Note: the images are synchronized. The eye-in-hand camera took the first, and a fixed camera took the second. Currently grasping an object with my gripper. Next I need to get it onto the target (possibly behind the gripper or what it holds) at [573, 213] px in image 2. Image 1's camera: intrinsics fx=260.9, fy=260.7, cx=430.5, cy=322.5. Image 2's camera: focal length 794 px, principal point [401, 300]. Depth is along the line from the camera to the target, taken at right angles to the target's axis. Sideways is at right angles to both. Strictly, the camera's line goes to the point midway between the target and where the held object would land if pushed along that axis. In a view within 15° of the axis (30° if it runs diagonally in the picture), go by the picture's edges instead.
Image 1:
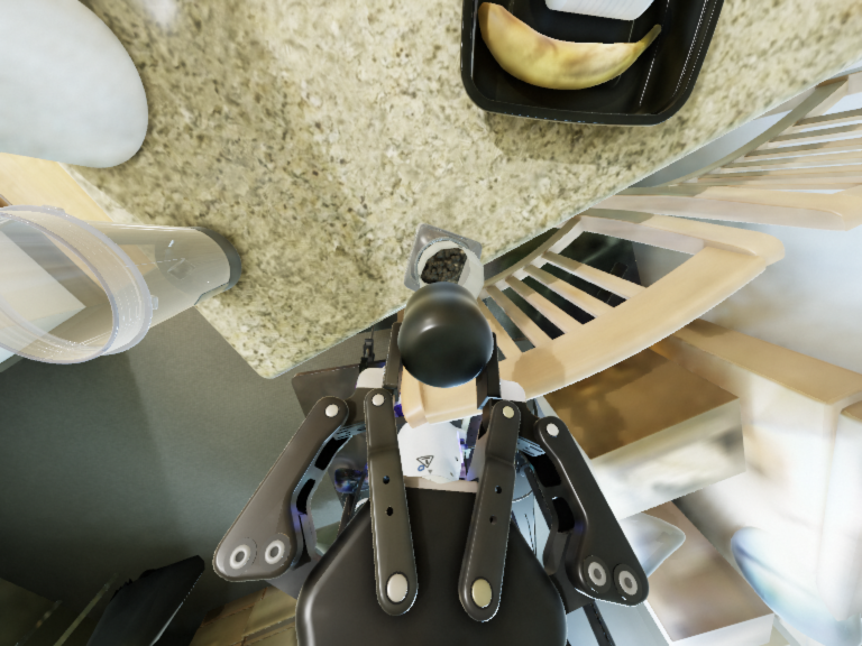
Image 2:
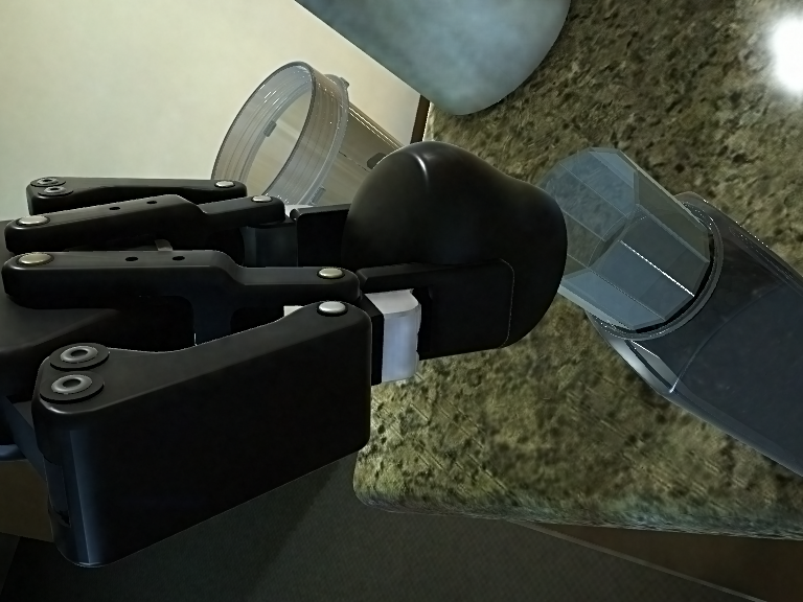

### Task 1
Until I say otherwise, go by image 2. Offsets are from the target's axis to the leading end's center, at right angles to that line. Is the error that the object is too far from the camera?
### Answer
Yes
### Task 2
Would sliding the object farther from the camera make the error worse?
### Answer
Yes
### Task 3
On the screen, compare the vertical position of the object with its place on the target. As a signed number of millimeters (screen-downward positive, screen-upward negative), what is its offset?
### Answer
+22 mm
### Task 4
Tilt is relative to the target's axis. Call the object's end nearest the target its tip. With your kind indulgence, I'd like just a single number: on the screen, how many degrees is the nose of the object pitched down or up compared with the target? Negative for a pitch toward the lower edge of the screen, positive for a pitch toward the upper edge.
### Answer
+10°
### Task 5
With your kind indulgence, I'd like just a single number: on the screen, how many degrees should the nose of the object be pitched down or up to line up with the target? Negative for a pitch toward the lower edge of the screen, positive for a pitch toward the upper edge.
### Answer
-10°
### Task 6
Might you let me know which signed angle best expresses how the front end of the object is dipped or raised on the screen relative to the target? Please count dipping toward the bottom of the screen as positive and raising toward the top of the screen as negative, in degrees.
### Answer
-10°
